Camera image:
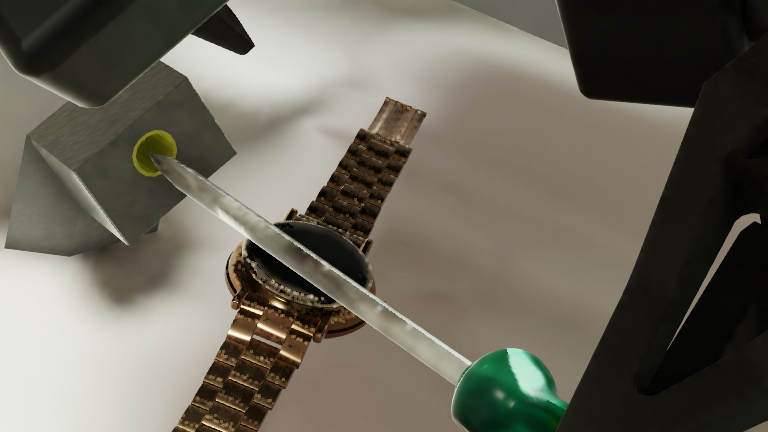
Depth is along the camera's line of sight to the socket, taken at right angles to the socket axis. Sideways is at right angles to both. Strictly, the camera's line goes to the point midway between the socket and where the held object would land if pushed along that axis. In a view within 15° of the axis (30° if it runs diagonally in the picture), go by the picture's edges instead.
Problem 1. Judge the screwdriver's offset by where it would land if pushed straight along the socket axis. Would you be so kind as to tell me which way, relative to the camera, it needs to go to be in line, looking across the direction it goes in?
Away from the camera
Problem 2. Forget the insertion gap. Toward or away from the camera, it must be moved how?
Away from the camera
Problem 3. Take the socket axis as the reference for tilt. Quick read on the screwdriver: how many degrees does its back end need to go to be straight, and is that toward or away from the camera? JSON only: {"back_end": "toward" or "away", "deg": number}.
{"back_end": "toward", "deg": 6}
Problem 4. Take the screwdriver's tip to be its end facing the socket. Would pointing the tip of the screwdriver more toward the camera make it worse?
Yes
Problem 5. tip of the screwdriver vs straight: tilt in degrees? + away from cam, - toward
-6°
